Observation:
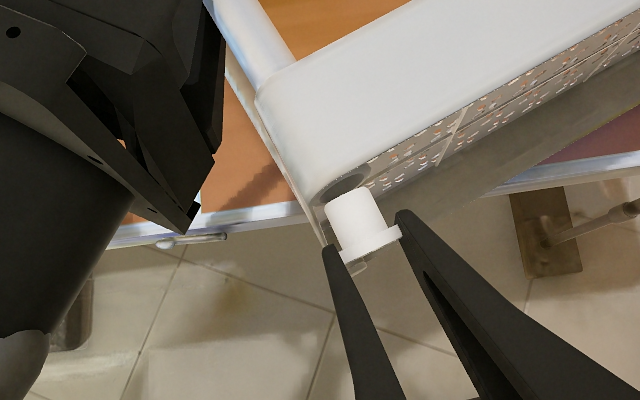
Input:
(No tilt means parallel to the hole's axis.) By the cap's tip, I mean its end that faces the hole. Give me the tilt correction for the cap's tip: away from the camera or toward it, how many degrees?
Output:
Away from the camera, 7°

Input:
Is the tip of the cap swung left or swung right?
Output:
It's swung right.
